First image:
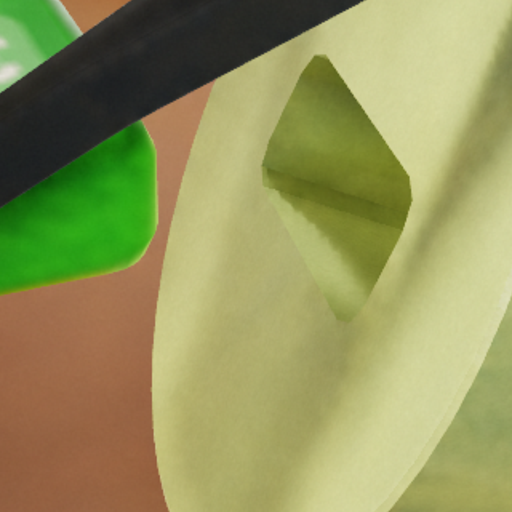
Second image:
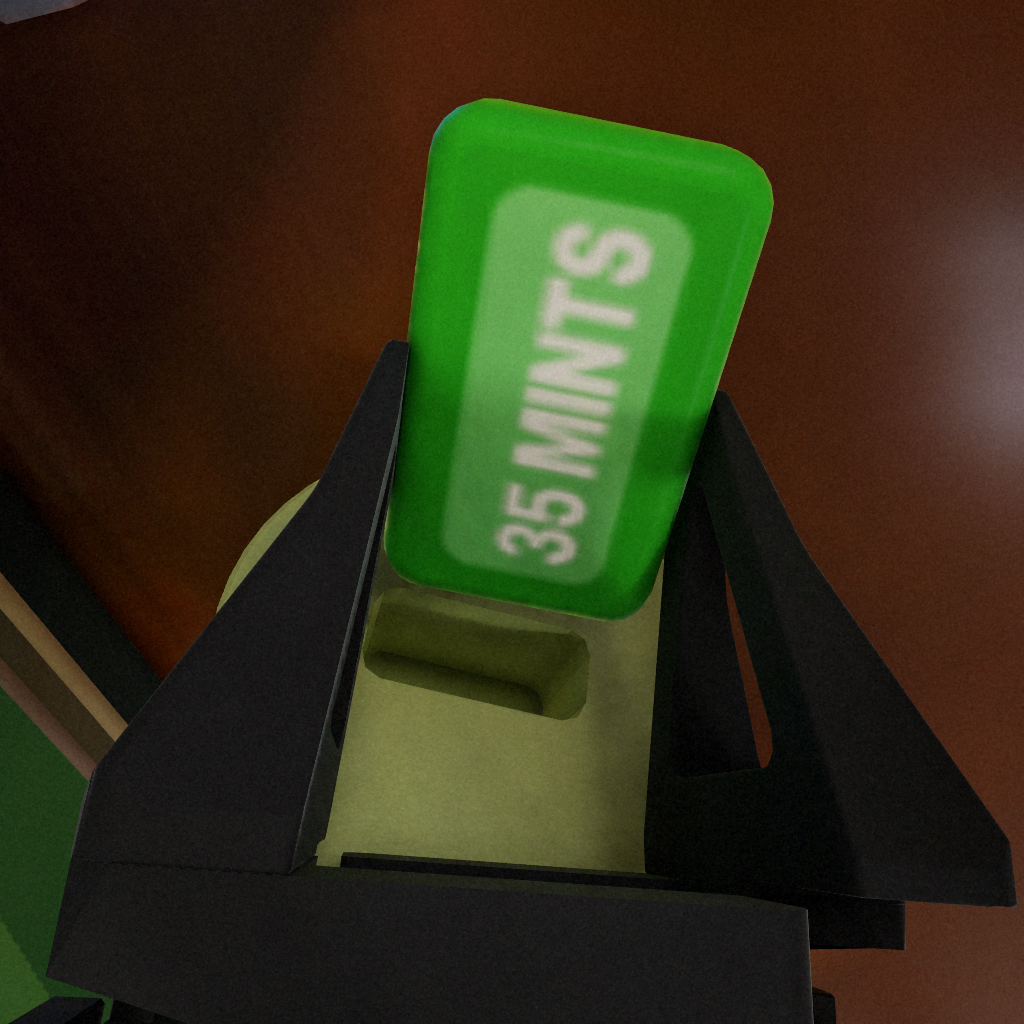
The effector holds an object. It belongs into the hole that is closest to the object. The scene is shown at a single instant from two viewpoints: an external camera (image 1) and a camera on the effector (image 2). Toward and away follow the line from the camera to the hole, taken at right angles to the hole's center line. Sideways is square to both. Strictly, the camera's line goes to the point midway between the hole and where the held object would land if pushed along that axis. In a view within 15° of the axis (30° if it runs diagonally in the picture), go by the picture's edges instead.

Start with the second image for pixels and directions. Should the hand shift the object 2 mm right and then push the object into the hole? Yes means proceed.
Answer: No. Swing the object's back end 14.9° right and 23.0° closer to the camera, pivoting on its leading end. Turn it 2.9° counterclockwise, as seen from its back end. Then make that move, and push it straight in.
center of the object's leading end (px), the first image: [112, 114]
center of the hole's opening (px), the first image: [331, 181]
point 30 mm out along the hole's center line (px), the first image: [134, 117]
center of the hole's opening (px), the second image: [480, 652]
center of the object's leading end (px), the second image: [513, 583]
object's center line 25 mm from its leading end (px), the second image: [538, 466]
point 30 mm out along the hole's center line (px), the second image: [516, 593]
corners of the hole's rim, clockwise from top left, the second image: [379, 582], [592, 635], [584, 725], [356, 672]
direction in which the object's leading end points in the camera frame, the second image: [-0.18, 0.86, 0.49]
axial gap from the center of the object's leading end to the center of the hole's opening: 33 mm
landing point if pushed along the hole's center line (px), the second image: [473, 651]
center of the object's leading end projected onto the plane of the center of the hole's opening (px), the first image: [334, 186]
